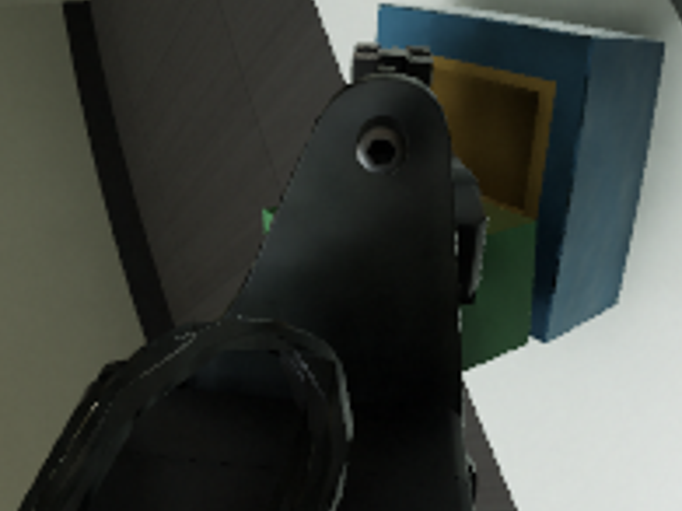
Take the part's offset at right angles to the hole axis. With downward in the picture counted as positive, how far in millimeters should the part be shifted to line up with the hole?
-24.9 mm
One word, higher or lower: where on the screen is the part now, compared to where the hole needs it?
lower
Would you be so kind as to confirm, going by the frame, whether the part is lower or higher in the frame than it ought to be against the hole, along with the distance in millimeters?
Lower, 24.9 mm
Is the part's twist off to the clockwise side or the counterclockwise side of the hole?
counterclockwise
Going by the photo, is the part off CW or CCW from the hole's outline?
It's off 4° CCW.
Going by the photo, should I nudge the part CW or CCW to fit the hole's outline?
Nudge it 4° CW.
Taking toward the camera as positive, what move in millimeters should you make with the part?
-2.5 mm
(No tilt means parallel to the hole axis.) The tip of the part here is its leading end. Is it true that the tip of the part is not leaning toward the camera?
No
